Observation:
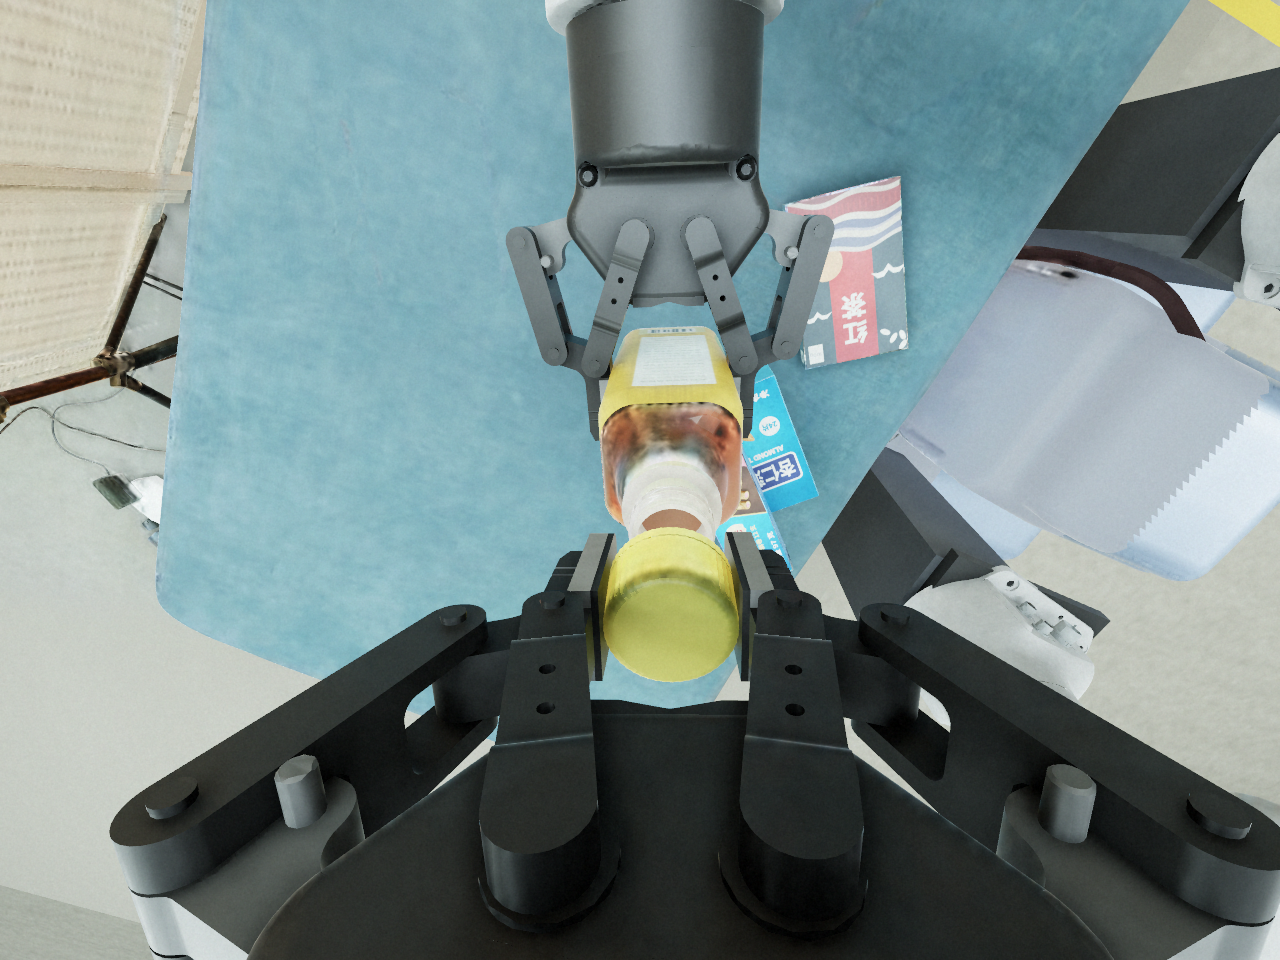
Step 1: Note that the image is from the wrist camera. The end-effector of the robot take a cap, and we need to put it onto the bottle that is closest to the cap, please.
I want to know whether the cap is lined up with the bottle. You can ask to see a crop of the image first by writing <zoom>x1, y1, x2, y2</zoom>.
<zoom>530, 430, 840, 740</zoom>
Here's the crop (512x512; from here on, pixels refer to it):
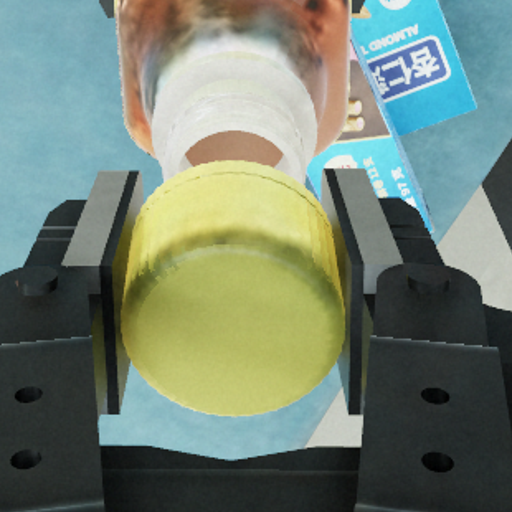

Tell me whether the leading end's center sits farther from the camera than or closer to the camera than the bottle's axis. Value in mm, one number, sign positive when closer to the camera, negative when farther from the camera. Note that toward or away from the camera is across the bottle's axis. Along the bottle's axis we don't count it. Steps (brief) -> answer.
Leading end at [232, 245], bottle at [234, 182]
Gap along the axis ≈ 28.8 mm
Pushed straight on, it lands at [232, 153]
Its miss has a component of 28.8 px closer to the camera
Scale that way ≈ 4.77 px/mm
Offset = 28.8 / 4.77 = 6.0 mm
=> +6.0
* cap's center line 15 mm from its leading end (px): [232, 306]
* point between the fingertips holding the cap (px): [232, 240]
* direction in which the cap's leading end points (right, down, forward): [0.04, -0.42, 0.90]
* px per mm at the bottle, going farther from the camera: 4.7
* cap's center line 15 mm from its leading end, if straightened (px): [231, 306]
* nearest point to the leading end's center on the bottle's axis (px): [234, 277]
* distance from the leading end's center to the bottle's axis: 6.1 mm
